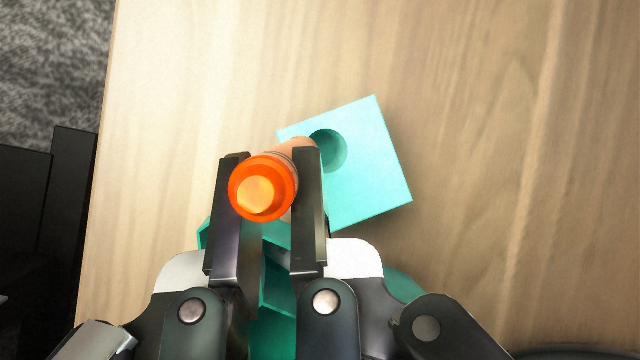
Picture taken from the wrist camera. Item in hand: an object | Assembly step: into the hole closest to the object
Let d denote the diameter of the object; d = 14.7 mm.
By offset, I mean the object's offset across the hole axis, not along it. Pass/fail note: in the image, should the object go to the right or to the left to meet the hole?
To the right
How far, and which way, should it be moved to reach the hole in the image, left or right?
11 mm right
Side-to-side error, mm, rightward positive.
-11 mm
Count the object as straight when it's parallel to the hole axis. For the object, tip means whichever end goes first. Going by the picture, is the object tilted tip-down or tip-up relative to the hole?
tip-up
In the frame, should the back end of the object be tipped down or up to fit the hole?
up
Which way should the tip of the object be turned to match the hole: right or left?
Left
